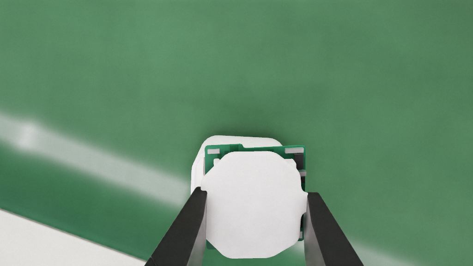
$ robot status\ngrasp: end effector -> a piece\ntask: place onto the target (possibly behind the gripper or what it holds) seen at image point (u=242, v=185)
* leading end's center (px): (255, 196)
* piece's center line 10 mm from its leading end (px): (256, 205)
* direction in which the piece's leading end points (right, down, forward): [0.01, -0.15, 0.99]
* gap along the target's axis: 24 mm
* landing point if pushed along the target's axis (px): (253, 179)
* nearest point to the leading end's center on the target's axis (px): (242, 202)
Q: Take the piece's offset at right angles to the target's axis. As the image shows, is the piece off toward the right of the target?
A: Yes
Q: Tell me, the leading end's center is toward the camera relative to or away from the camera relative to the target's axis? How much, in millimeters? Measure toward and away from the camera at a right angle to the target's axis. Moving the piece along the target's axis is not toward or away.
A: toward, 2 mm
